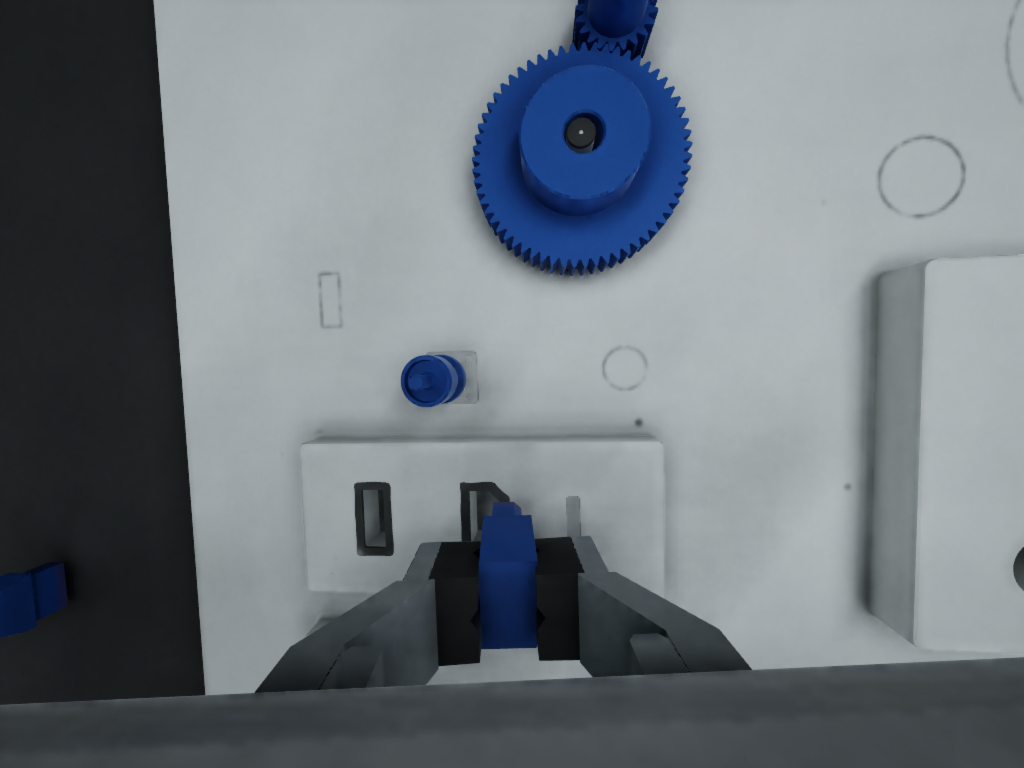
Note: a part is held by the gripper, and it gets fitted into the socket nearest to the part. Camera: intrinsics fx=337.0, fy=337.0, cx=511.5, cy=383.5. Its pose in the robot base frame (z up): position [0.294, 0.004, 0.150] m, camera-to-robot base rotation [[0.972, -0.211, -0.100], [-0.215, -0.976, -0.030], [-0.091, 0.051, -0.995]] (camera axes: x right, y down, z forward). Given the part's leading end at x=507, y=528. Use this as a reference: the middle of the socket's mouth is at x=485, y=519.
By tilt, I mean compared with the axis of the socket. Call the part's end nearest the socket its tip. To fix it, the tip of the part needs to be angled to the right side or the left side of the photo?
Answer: It needs to be angled to the right side.

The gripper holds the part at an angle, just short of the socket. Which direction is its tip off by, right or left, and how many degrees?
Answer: Left, 8.5 degrees
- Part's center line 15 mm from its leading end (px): x=507, y=565

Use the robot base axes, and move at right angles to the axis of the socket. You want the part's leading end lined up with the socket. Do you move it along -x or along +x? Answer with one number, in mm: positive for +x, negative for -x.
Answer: -8

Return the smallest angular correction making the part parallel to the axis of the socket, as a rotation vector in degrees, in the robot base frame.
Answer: [-9, -5, 0]

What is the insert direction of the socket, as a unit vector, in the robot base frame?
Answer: [0.00, 0.00, -1.00]
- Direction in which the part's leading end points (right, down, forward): [-0.02, -0.19, 0.98]
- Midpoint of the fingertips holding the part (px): x=507, y=564

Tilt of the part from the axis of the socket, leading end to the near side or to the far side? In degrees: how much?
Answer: 5.7° to the near side

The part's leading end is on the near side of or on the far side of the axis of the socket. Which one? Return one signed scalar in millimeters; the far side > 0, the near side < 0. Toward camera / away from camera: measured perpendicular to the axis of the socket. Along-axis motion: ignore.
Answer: -4

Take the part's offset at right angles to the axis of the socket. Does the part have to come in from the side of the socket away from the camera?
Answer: No
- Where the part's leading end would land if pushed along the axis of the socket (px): x=510, y=514

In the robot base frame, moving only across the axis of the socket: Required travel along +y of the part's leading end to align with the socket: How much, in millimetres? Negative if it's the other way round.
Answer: 0
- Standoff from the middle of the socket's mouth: 9 mm
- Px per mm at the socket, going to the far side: 3.1
